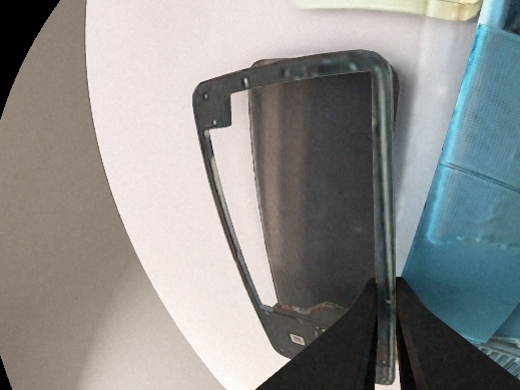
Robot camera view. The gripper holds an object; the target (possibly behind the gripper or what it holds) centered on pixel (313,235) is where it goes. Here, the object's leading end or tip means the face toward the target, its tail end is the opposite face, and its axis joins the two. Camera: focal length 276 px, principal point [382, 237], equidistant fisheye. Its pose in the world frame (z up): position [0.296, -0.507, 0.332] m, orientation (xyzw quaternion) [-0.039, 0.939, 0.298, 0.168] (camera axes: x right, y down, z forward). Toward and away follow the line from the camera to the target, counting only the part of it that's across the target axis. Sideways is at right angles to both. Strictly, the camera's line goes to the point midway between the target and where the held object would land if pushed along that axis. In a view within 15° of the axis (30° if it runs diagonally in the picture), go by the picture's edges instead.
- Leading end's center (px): [303, 266]
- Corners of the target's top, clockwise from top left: [244, 59], [409, 64], [368, 347], [278, 308]
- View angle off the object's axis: 50.2 degrees
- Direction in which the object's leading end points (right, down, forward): [0.28, -0.51, 0.81]
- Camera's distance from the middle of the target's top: 13.5 cm
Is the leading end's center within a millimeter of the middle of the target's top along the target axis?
No
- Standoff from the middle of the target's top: 17.8 mm
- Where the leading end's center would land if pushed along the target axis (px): [322, 243]
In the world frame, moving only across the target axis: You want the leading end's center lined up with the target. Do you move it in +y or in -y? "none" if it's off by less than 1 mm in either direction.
-y
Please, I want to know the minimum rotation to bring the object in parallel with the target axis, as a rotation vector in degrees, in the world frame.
[-3, 4, 0]
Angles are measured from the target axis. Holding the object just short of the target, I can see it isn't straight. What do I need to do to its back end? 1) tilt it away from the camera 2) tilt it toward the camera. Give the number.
1
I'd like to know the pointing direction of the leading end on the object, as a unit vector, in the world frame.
[0.06, 0.05, -1.00]
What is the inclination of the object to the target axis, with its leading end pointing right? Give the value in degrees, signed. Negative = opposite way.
-0.7
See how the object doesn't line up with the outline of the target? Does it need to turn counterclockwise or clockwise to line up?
clockwise
